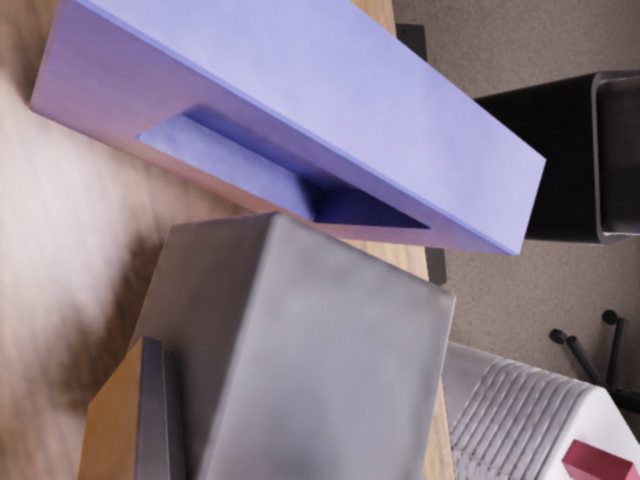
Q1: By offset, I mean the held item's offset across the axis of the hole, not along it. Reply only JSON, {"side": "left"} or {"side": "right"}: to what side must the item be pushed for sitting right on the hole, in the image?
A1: {"side": "left"}
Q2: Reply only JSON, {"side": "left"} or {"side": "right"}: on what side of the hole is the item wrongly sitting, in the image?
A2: {"side": "right"}
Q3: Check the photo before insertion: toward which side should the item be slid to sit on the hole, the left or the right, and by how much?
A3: The left, 13.9 mm
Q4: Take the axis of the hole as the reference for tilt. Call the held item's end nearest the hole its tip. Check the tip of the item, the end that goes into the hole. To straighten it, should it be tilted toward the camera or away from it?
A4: Toward the camera
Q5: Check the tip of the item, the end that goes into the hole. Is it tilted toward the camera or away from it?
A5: Away from it
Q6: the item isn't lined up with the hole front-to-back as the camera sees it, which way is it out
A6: back, away from the camera
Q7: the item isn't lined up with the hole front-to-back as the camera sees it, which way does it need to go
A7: forward, toward the camera
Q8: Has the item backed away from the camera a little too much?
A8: Yes
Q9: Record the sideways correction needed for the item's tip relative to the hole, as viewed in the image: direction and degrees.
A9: Right, 4°
